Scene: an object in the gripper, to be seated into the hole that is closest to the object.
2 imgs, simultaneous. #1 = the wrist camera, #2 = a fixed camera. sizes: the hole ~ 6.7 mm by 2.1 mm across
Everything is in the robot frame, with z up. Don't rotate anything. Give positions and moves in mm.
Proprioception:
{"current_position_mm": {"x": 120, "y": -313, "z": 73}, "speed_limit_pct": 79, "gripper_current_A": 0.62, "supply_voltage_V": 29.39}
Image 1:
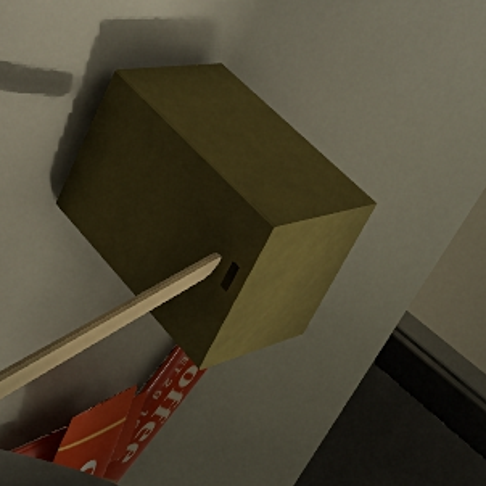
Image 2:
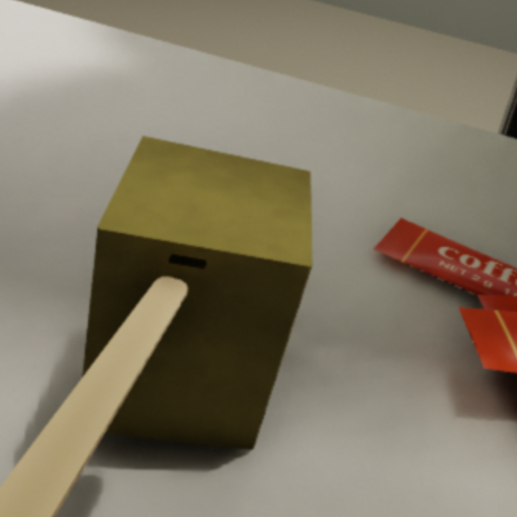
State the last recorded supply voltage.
29.39 V
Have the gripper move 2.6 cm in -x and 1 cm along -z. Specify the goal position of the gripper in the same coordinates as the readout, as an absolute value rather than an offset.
{"x": 94, "y": -313, "z": 63}
